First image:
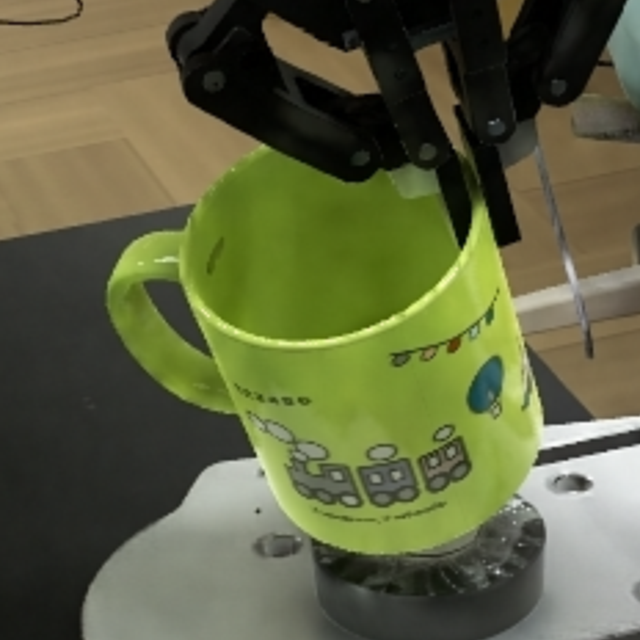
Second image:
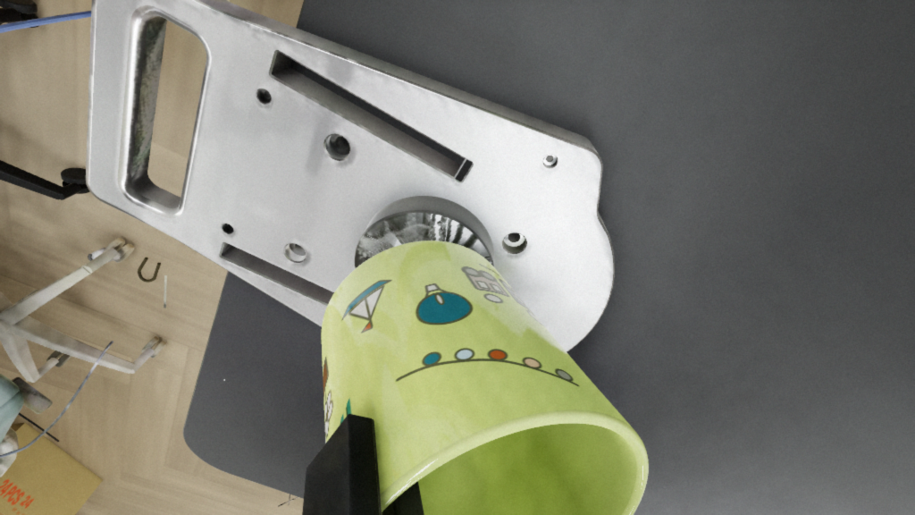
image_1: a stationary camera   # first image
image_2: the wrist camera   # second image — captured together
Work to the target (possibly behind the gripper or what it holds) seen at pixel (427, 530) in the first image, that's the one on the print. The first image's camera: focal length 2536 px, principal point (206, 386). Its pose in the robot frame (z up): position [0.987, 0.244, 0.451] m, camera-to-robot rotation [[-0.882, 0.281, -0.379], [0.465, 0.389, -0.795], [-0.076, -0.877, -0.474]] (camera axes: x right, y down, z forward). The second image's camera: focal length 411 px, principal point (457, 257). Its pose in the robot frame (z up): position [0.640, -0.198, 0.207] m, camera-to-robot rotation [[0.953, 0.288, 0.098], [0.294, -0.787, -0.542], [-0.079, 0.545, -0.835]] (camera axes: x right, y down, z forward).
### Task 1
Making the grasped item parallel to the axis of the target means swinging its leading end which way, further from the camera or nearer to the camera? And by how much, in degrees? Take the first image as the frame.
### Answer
21° nearer
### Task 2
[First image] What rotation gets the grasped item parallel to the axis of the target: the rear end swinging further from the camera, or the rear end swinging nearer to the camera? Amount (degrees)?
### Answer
21° further
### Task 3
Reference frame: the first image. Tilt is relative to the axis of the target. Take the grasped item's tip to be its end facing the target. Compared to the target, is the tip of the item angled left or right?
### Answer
Right.
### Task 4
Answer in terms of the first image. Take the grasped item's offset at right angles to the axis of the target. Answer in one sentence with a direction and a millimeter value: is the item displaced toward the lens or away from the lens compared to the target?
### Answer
It is displaced 2.3 mm away from the lens.
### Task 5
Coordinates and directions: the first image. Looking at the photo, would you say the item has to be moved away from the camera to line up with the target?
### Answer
No
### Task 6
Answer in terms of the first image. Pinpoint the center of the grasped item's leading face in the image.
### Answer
(405, 443)
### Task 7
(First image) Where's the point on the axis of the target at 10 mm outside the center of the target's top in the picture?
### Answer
(426, 502)
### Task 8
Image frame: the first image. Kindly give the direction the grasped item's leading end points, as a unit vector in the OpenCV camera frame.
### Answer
[0.28, 0.63, 0.72]
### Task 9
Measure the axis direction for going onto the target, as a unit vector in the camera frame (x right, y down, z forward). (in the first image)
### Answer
[0.08, 0.88, 0.47]
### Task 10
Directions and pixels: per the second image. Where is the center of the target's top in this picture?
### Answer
(424, 275)
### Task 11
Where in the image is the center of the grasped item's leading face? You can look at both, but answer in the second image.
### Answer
(419, 324)
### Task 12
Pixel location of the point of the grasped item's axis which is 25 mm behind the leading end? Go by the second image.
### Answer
(434, 360)
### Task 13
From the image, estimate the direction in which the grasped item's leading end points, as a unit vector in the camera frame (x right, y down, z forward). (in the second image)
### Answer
[-0.31, -0.44, 0.84]
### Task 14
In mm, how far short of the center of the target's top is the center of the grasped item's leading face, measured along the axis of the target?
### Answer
29.6 mm
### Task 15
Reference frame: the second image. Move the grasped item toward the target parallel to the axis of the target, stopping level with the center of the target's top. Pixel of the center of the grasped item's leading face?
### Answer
(428, 284)
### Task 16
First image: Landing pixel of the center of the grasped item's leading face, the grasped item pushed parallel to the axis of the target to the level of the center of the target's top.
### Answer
(408, 527)
